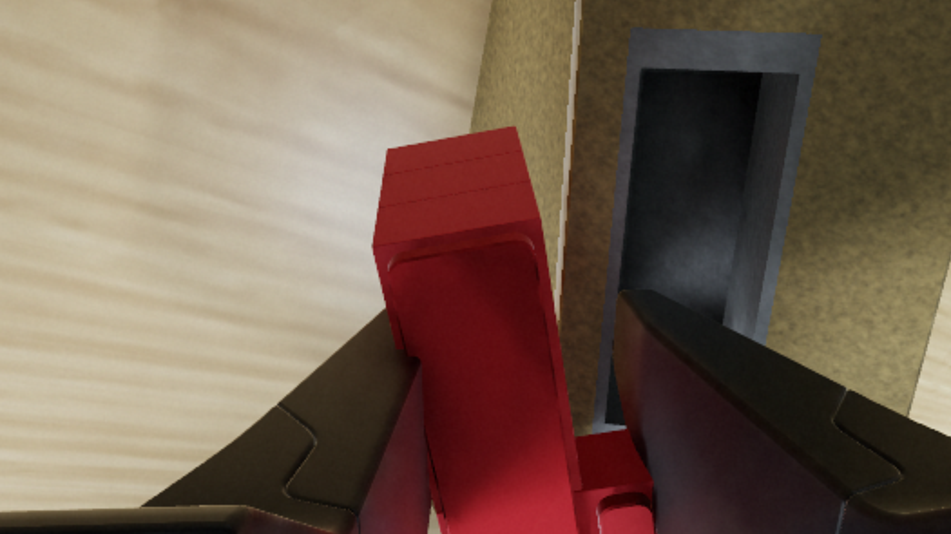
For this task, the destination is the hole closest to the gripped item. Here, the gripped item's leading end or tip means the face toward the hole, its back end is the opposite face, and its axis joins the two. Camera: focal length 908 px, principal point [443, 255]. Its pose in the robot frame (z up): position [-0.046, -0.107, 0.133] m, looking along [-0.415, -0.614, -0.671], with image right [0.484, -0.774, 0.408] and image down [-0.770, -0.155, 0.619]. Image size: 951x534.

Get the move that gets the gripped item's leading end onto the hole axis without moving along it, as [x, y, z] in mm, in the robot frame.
[18.8, -15.9, 11.5]
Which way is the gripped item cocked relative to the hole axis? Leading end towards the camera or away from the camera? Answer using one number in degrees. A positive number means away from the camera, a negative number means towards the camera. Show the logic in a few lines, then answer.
Leading end at [483, 308]
30 mm back along its center line: [497, 449]
If it were straight, that would be at [460, 445]
The difference has a component of 5.3 px away from the camera
At about 8.16 px/mm, that's 5.3 / 8.16 = 0.6 mm
Its back end leans asin(0.6 / 30) = 1° that way, so its leading end points towards the camera
Final answer: -1
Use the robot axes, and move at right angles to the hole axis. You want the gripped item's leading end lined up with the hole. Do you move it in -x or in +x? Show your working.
Move right ≈ 26.9 mm, along [0.58, -0.66, 0.48]
Move away from the camera ≈ -4.0 mm, along [-0.82, -0.47, 0.34]
x: 26.9 × 0.58 + -4.0 × -0.82 = 18.9 mm
Final answer: +x
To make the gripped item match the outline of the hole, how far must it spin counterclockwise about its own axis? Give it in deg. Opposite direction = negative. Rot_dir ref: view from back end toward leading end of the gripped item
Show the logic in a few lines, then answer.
Across its leading end, its midline runs from [424, 318] to [543, 298]
Matched to the hole, that would run from [423, 308] to [543, 309]
So it's rolled about 11° counterclockwise
Final answer: -11
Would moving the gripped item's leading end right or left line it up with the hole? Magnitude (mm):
Right, 26.9 mm
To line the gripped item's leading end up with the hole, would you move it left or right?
Right
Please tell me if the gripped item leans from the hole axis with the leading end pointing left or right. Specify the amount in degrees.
Left, 7°
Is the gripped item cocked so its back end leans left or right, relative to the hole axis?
Right
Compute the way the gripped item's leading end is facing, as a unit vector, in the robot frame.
[-0.06, -0.49, -0.87]
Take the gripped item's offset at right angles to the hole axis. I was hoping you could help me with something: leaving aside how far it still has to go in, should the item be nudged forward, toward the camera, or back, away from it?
forward
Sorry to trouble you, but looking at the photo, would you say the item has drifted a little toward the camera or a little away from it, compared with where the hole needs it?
away
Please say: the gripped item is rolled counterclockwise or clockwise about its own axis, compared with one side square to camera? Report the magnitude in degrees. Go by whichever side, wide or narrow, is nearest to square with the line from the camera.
Counterclockwise, 4°
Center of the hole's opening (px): [692, 266]
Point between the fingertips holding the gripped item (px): [506, 334]
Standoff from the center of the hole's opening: 1.7 mm
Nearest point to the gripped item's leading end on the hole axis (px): [694, 271]
